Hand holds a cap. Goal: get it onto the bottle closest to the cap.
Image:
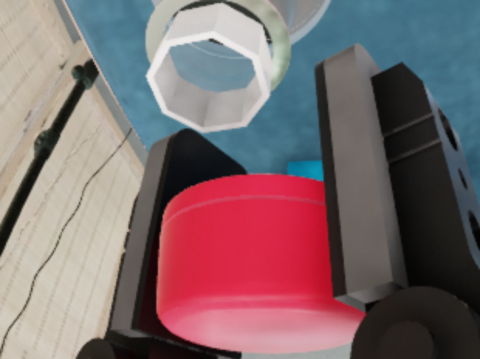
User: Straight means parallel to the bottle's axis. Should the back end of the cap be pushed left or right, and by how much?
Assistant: Left, 3°
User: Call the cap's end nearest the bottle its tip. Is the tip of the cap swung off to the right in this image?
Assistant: No.
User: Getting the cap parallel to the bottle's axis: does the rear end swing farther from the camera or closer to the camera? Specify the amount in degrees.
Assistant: closer, 11°
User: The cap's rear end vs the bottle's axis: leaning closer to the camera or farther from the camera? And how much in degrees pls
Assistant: farther, 11°
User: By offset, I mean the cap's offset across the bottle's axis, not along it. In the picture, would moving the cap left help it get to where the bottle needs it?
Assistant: Yes
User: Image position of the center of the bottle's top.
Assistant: [207, 85]
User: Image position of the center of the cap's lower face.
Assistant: [269, 229]
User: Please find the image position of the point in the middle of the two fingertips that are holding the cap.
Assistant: [278, 154]
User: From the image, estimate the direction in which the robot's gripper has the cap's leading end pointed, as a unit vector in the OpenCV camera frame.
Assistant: [-0.02, -0.72, 0.69]
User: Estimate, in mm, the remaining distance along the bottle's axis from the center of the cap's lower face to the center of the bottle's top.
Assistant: 34 mm
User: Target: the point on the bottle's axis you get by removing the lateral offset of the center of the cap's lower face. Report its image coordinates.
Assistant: [174, 221]
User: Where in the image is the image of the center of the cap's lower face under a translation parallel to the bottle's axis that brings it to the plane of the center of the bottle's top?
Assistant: [276, 90]
